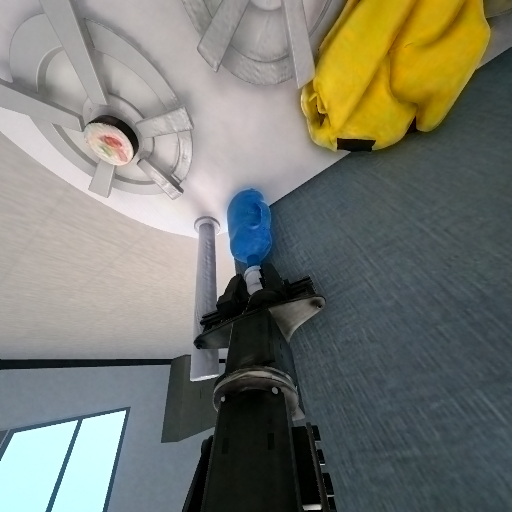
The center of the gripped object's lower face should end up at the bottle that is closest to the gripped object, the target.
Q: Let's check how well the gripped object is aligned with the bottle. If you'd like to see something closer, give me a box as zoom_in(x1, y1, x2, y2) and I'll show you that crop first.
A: zoom_in(220, 240, 320, 340)
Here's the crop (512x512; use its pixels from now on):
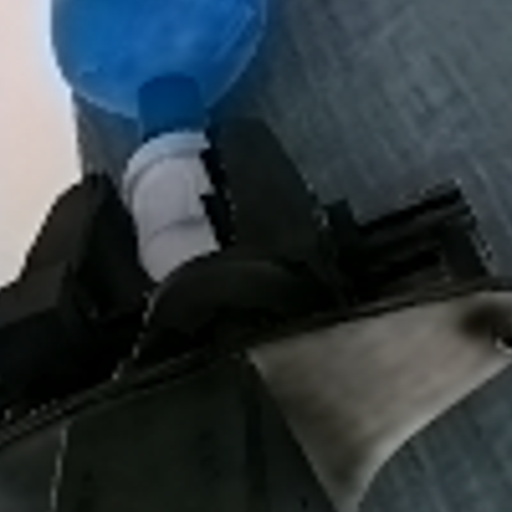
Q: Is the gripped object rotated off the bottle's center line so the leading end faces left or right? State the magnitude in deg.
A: 3° right
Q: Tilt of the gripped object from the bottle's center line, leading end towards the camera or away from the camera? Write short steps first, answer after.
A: If it were straight, the gripped object would be seen about 59° from end-on
It's seen about 41° from end-on
Its rear end leans 59 - 41 = 18° towards the camera, so its leading end points away from the camera
=> Away
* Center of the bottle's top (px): (177, 139)
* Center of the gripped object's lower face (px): (184, 176)
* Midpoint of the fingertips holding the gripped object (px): (182, 186)
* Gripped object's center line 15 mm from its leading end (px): (189, 226)
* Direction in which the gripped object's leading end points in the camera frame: [-0.06, -0.56, 0.83]
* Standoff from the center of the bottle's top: 8.0 mm
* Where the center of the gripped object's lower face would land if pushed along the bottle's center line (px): (178, 146)
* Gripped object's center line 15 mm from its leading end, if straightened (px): (196, 239)
